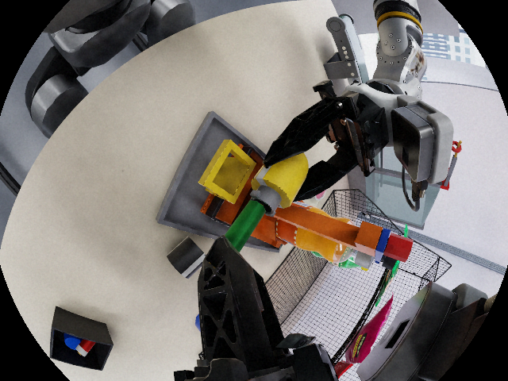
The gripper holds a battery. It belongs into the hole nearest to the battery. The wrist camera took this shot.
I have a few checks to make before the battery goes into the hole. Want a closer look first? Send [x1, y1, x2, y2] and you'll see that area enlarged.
[180, 180, 280, 280]
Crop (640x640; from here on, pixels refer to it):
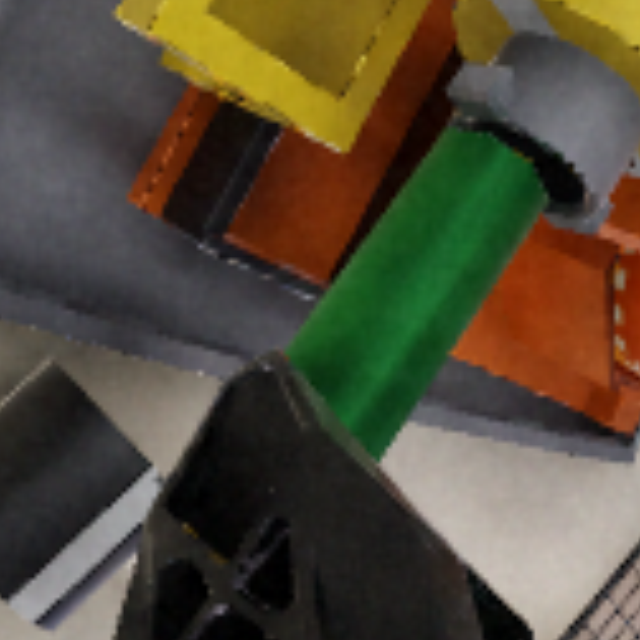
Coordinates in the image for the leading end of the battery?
[494, 169]
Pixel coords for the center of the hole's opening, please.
[521, 168]
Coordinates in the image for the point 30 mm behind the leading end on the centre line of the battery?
[347, 381]
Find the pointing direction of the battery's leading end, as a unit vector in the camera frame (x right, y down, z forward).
[0.51, -0.69, 0.52]
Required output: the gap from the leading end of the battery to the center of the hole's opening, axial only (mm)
1.9 mm
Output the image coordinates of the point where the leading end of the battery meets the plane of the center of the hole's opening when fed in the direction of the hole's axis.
[502, 156]
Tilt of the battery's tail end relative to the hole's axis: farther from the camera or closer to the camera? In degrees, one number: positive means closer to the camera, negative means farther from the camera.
+7.9
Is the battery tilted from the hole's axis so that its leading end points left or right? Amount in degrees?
left, 0.2°
